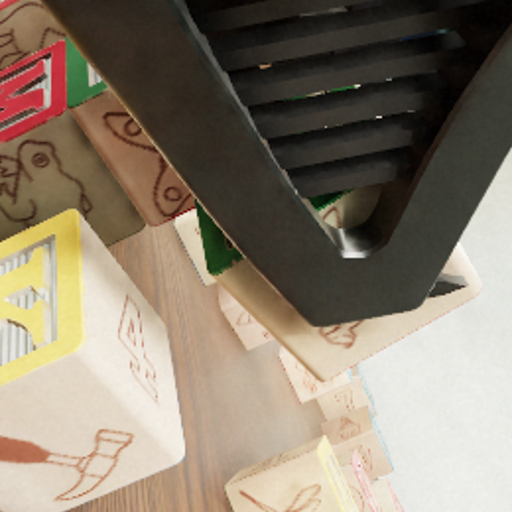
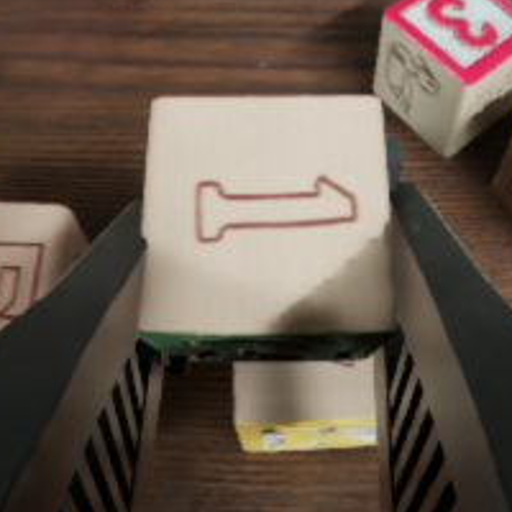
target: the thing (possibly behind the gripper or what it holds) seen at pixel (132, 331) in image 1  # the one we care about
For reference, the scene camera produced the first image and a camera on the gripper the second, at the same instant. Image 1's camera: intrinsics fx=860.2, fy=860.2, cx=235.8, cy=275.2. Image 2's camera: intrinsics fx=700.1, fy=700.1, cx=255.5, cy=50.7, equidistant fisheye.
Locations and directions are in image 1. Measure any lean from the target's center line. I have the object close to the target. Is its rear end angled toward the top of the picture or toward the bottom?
Top

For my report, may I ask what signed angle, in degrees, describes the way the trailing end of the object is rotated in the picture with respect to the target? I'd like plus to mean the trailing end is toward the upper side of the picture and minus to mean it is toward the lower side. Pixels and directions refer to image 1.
+8°

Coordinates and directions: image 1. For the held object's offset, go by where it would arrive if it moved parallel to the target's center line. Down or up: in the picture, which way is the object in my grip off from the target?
up

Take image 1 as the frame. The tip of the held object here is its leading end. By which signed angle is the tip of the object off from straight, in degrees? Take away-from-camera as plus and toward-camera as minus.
+8°

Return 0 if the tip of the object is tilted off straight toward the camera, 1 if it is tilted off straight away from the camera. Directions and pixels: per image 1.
1

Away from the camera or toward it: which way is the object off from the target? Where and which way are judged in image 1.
away

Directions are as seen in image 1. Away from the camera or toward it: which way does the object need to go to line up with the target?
toward

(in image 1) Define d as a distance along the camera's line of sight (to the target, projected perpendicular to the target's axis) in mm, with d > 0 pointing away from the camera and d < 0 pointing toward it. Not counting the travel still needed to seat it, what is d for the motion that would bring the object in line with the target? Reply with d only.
-10.5
